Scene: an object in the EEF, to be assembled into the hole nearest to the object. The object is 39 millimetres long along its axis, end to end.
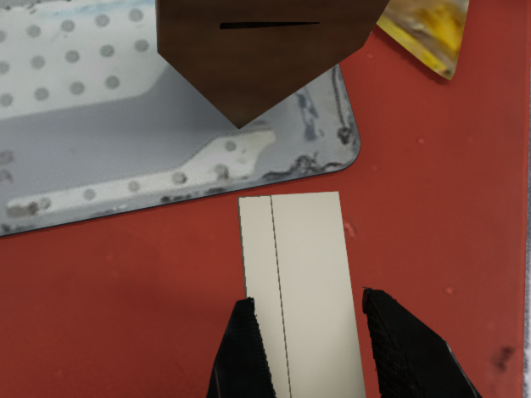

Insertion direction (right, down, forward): [-0.07, -0.92, 0.38]
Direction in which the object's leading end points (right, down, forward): [-0.08, -0.92, 0.39]
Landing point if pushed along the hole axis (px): (269,20)
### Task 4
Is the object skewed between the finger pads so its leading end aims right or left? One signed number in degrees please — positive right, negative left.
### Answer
0
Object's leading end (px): (288,194)
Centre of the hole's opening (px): (270,24)
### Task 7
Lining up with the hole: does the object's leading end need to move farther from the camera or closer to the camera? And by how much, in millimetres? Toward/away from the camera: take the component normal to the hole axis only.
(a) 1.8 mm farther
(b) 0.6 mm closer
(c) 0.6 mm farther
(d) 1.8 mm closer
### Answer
a
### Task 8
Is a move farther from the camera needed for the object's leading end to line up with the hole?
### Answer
Yes
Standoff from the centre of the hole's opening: 36.6 mm
